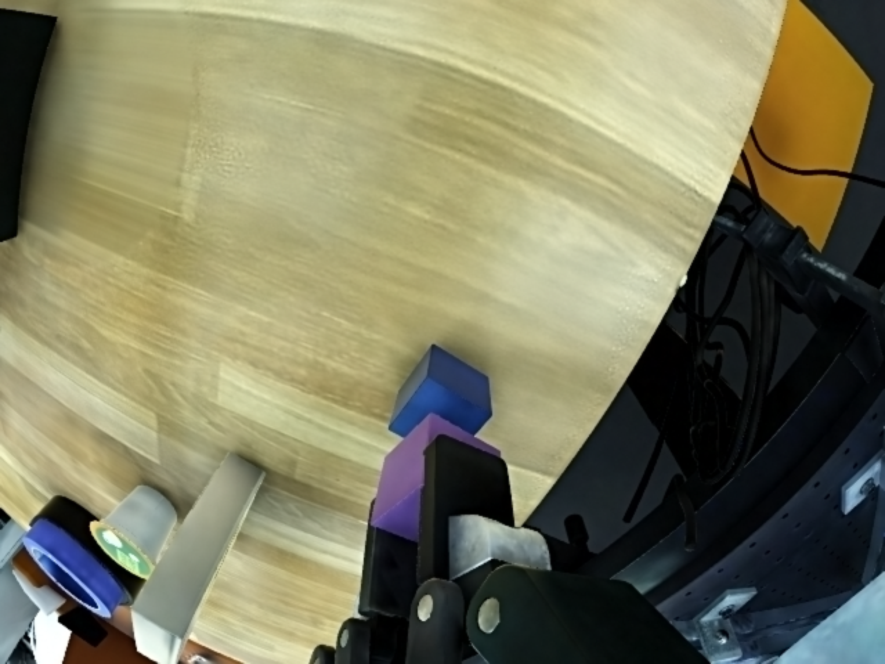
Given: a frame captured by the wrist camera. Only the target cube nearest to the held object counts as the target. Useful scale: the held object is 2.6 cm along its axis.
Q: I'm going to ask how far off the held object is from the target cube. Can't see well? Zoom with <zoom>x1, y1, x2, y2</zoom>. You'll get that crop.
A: <zoom>340, 340, 530, 530</zoom>
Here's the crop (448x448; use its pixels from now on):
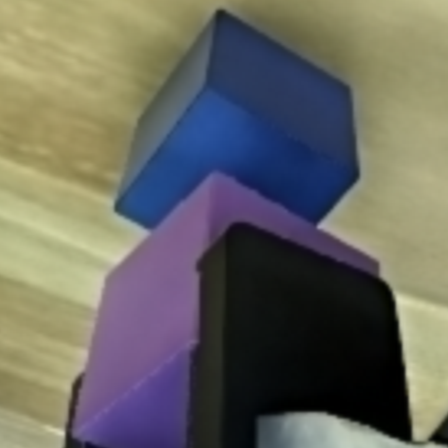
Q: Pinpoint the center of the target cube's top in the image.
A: (234, 196)
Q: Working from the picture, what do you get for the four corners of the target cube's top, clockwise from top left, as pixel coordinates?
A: (205, 84), (363, 177), (259, 292), (109, 212)
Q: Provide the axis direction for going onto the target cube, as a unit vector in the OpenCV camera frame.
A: [0.05, -0.39, 0.92]
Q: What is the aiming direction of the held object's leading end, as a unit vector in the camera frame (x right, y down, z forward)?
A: [0.06, -0.52, 0.85]
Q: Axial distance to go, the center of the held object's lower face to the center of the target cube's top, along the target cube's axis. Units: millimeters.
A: 15 mm
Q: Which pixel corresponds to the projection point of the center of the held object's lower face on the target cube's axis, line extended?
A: (227, 264)
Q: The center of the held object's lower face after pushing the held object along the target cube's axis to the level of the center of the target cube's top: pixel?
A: (245, 201)
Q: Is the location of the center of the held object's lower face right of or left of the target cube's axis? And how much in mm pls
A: 2 mm right
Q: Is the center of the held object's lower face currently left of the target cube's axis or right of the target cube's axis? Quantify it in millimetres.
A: 2 mm right
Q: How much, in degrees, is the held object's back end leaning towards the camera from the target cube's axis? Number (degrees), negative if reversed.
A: -8.1
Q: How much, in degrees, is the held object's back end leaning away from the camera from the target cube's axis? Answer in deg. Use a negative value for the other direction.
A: 8.1
